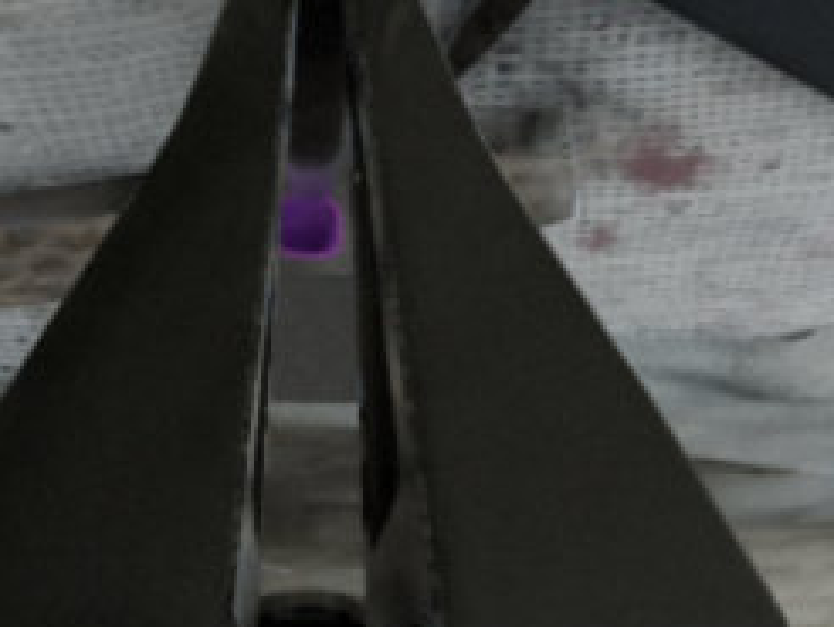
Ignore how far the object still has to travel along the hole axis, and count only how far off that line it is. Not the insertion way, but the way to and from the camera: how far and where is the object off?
2.7 mm too far from the camera
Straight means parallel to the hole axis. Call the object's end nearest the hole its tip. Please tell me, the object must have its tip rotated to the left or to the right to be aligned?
To the left.
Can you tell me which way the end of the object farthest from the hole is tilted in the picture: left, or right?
Left
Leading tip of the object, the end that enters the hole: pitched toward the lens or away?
Away
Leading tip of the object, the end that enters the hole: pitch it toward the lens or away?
Toward the lens
